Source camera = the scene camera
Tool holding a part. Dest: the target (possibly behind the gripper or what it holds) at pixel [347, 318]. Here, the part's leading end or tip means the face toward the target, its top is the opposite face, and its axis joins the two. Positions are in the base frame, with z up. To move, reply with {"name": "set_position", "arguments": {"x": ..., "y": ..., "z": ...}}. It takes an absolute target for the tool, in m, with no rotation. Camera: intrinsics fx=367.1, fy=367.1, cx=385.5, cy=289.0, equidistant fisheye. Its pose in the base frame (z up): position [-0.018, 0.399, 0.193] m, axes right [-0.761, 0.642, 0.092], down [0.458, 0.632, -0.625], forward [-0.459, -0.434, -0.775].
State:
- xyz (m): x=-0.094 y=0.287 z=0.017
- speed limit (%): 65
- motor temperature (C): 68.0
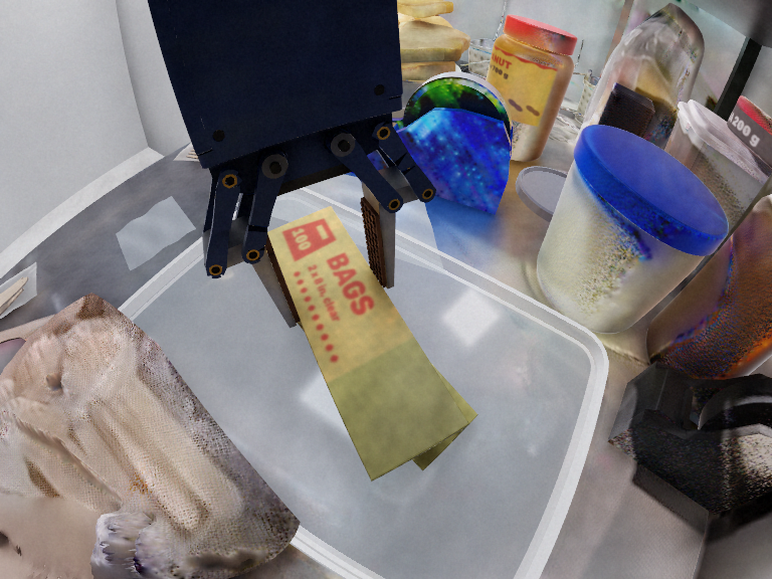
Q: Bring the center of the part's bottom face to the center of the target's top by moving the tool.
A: {"name": "set_position", "arguments": {"x": -0.097, "y": 0.287, "z": 0.003}}
